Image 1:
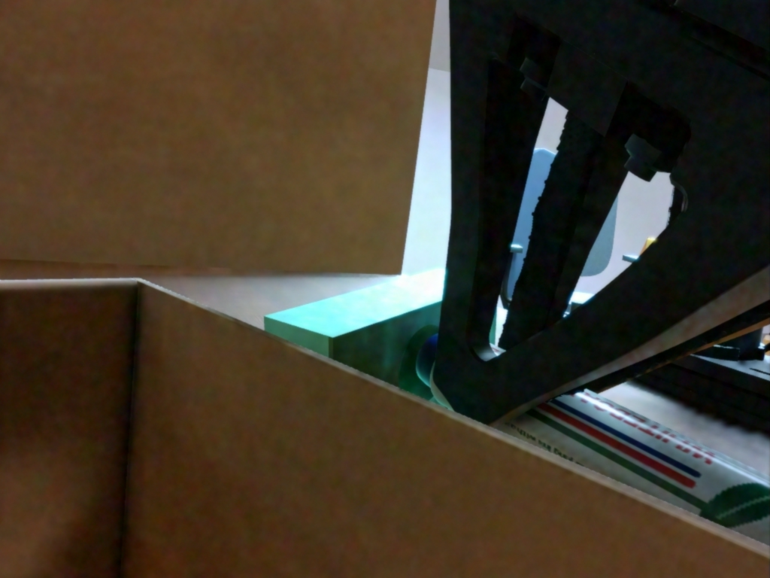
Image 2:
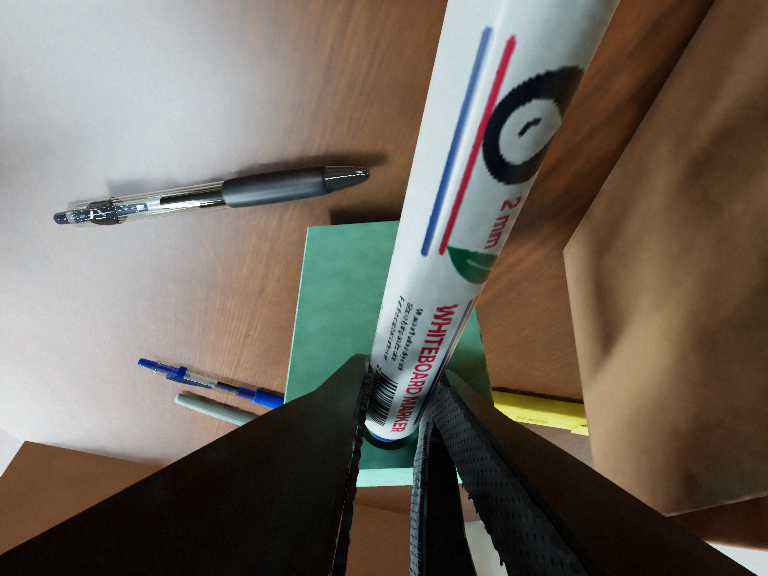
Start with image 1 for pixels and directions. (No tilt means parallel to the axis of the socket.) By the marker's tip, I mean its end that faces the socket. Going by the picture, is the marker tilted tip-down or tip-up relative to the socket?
tip-up
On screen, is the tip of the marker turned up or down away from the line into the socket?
up
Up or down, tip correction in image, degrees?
Down 9°
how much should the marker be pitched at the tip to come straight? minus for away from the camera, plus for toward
+9°
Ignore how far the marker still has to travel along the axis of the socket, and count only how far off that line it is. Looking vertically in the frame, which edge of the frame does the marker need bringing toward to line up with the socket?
The bottom edge
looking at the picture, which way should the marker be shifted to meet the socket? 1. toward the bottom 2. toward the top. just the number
1
